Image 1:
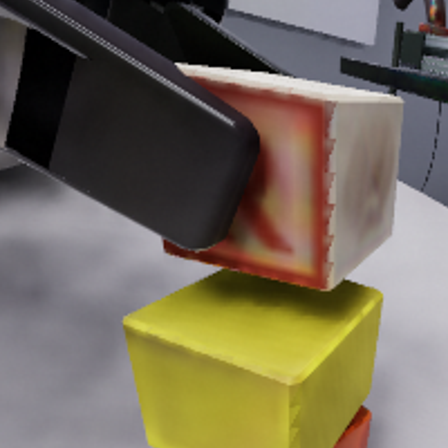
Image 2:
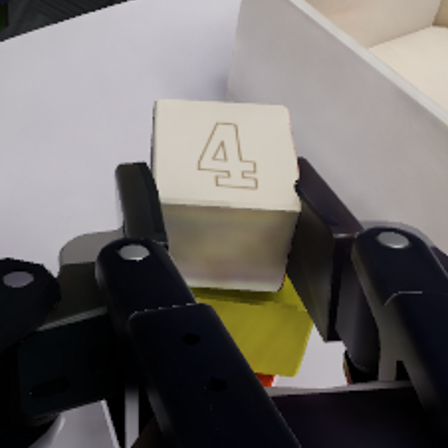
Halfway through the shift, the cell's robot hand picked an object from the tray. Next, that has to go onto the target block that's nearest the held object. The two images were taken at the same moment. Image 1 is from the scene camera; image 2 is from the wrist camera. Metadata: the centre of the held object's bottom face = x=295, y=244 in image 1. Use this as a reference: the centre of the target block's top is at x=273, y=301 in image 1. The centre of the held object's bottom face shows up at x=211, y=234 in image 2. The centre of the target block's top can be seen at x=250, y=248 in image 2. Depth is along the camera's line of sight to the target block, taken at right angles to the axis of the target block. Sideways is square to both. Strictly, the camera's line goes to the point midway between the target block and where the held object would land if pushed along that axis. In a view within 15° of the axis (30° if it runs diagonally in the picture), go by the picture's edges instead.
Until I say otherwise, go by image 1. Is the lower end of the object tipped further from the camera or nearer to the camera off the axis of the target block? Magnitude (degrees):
2° nearer

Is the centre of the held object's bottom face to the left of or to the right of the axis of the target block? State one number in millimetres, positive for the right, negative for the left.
3.7

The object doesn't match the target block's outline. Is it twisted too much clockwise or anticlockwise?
anticlockwise

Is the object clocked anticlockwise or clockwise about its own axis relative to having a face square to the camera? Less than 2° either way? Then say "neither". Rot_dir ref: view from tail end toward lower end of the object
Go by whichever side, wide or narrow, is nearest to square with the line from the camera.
clockwise

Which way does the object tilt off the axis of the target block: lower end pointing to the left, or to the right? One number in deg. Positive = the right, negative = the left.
2

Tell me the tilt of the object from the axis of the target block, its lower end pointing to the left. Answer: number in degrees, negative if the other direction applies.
-2

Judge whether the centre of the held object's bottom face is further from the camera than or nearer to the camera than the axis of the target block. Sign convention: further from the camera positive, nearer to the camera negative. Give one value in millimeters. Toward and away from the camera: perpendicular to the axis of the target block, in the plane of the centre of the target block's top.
9.7

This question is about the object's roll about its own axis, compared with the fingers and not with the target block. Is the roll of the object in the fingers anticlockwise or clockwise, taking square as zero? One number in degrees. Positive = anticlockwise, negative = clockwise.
-7

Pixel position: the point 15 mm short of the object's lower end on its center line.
x=292, y=166

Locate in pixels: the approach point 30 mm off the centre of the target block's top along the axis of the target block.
x=270, y=123

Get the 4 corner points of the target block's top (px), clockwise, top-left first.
x=112, y=316, x=257, y=248, x=388, y=290, x=297, y=384

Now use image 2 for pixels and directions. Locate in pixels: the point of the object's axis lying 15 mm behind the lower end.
x=217, y=191

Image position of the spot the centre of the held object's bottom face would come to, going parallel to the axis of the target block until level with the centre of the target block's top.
x=207, y=252

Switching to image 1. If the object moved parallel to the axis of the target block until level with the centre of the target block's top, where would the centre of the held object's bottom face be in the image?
x=294, y=274

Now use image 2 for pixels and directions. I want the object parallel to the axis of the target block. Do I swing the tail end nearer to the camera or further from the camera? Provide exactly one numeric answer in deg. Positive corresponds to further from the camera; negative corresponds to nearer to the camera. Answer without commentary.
3

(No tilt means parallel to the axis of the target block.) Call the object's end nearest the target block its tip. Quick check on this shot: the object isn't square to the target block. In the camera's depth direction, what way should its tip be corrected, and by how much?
Toward the camera, 3°

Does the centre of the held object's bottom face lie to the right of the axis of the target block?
no

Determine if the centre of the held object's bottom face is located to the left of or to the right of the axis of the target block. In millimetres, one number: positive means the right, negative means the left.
-9.6
